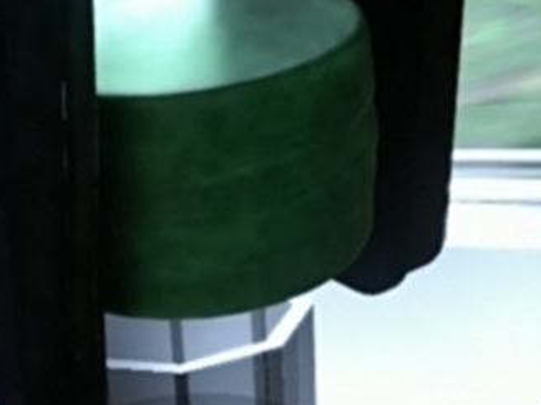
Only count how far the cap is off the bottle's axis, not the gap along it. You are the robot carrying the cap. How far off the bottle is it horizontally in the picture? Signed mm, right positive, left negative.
+2.1 mm

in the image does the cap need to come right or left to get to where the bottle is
left

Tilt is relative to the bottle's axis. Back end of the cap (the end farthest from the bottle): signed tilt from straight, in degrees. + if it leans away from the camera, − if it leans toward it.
-6°
